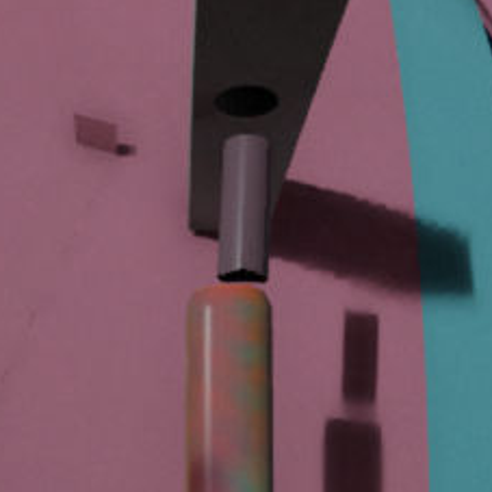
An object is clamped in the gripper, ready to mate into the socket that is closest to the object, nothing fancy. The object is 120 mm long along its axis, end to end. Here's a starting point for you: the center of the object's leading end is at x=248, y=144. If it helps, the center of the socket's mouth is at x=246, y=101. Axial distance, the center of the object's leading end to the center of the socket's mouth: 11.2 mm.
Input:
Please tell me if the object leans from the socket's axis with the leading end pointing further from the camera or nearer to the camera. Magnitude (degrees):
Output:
Nearer, 1°
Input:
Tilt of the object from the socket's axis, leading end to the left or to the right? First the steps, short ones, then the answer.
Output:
Leading end at x=248, y=144
50 mm back along its center line: x=247, y=417
If it were straight, that would be at x=255, y=416
The difference has a component of 8.0 px to the left
At about 6.01 px/mm, that's 8.0 / 6.01 = 1.3 mm
Its back end leans asin(1.3 / 50) = 1° that way, so its leading end points to the right
So: Right
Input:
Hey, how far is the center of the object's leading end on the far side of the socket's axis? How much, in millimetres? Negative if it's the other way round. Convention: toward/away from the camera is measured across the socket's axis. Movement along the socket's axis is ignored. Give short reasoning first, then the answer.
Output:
Leading end at x=248, y=144, socket at x=246, y=101
Gap along the axis ≈ 11.2 mm
Pushed straight in, it lands at x=247, y=94
Its miss has a component of 7.2 px nearer to the camera
Scale that way ≈ 2.73 px/mm
Offset = 7.2 / 2.73 = 2.6 mm
So: -2.6
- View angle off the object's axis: 63°
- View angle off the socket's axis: 57°
